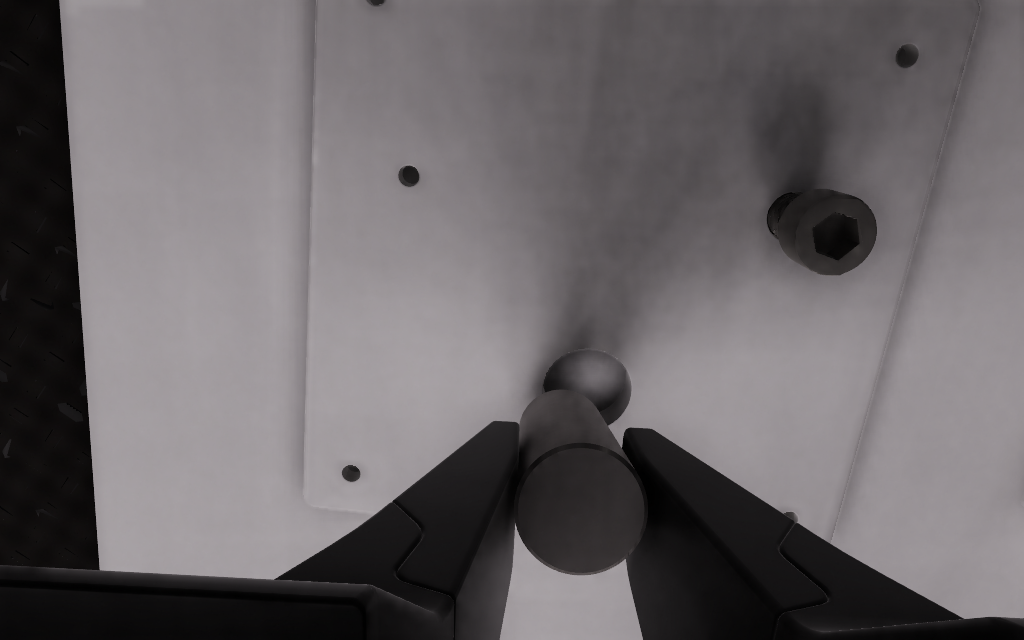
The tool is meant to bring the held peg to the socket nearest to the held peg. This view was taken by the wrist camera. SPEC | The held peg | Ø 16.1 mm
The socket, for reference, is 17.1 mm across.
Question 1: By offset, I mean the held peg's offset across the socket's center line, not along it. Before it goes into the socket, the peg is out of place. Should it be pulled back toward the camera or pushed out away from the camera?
Pulled back
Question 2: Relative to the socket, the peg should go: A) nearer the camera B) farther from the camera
A
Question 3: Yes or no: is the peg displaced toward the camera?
No
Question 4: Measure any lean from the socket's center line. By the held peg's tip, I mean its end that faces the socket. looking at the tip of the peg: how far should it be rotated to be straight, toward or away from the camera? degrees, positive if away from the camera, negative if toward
-15°
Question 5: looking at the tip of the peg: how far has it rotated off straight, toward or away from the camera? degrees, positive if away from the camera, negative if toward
+15°
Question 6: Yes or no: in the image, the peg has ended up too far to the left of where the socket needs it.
Yes
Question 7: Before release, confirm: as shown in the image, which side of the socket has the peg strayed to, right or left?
Left
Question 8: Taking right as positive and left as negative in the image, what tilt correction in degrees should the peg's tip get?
2°
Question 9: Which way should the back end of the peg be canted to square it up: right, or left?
It should be canted left.
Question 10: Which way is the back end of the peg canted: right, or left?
It's canted right.
